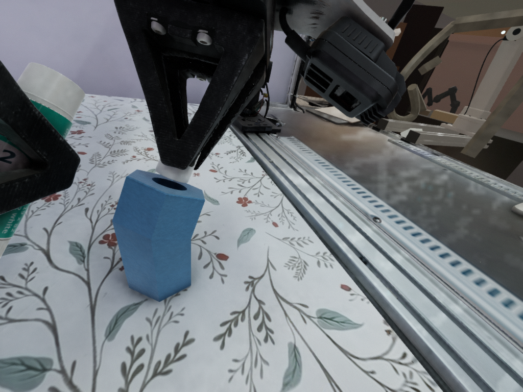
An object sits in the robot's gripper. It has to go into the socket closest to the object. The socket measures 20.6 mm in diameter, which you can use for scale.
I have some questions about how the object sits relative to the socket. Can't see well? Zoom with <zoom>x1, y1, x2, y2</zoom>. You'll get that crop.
<zoom>130, 120, 230, 220</zoom>
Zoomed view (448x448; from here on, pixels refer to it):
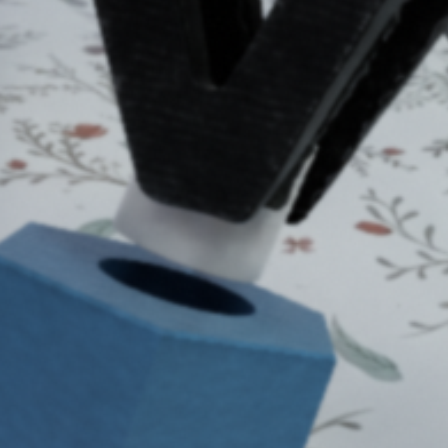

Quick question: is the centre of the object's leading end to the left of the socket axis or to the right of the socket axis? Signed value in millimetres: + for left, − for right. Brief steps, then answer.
Leading end at [188, 251], socket at [179, 286]
Gap along the axis ≈ 4.9 mm
Pushed straight in, it lands at [176, 285]
Its miss has a component of 3.0 px left
Scale that way ≈ 8.01 px/mm
Offset = 3.0 / 8.01 = 0.4 mm
=> 0.4

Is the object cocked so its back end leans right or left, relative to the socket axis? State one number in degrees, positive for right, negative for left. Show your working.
Leading end at [188, 251]
10 mm back along its center line: [216, 184]
If it were straight, that would be at [212, 182]
The difference has a component of 4.9 px right
At about 8.11 px/mm, that's 4.9 / 8.11 = 0.6 mm
Its back end leans asin(0.6 / 10) = 3° that way, so its leading end points left
=> 3

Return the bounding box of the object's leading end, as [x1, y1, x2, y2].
[112, 220, 260, 283]

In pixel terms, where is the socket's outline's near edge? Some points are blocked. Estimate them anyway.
[173, 303]

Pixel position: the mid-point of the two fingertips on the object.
[237, 199]

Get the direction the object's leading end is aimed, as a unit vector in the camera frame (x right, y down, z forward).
[-0.43, 0.90, 0.12]
